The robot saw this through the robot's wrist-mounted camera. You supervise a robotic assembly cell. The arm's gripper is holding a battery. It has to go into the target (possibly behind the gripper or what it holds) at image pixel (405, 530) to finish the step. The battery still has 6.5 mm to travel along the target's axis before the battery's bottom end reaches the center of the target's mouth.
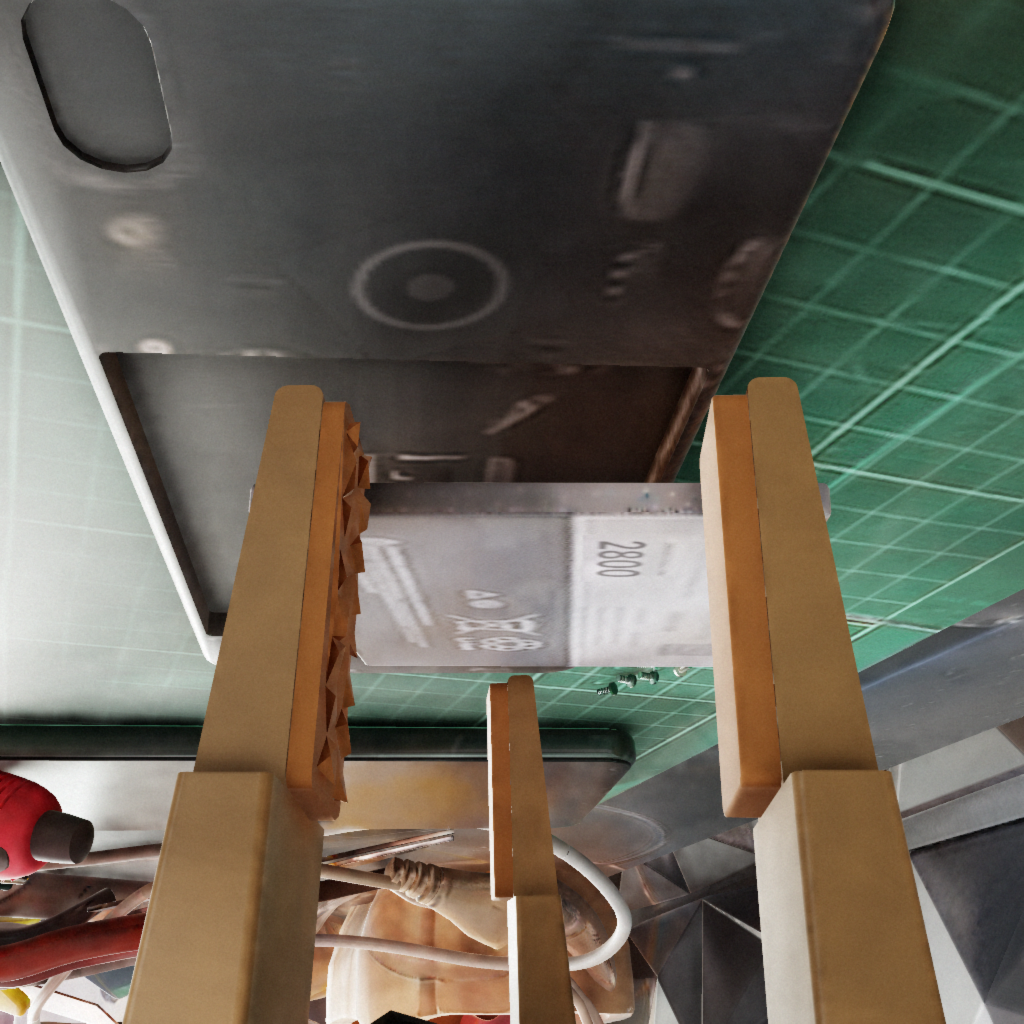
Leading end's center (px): [542, 581]
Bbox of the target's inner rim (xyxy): [93, 351, 713, 637]
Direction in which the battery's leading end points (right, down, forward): [0.02, -0.95, 0.33]
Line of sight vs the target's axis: 65 deg
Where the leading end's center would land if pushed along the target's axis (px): [539, 537]

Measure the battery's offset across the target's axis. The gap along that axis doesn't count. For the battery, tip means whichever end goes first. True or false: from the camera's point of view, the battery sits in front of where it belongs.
False

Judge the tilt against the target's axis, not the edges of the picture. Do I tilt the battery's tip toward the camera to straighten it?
No.

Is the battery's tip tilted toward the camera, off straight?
Yes.

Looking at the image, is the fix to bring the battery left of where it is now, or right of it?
The fix is to bring it left.

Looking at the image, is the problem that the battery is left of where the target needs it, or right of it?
It's right of it.

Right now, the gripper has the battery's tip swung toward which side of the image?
Right

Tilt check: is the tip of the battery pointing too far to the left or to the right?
right

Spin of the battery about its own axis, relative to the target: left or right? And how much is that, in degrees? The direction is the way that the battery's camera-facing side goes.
8 deg left
